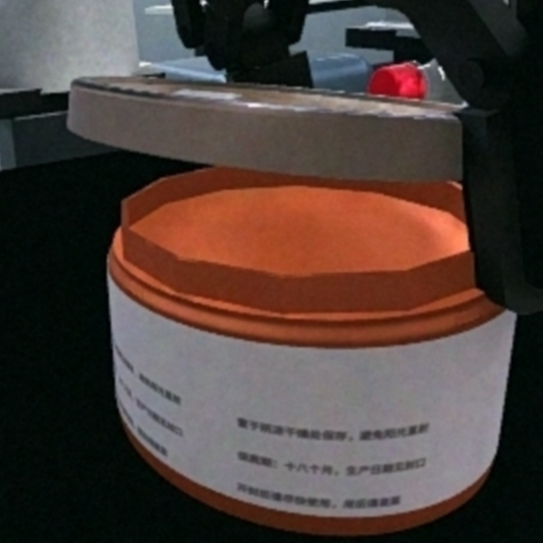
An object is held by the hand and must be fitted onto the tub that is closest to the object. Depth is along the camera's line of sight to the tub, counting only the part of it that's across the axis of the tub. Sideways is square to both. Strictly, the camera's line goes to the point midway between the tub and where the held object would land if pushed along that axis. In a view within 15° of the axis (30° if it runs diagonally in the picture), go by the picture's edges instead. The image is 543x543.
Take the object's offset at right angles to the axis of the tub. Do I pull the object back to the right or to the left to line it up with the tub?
right
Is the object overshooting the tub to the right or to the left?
left
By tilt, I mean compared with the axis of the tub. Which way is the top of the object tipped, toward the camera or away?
away
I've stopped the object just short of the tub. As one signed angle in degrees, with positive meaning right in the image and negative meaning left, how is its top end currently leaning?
8°
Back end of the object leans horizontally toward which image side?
Right
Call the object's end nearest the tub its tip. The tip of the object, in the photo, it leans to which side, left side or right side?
left
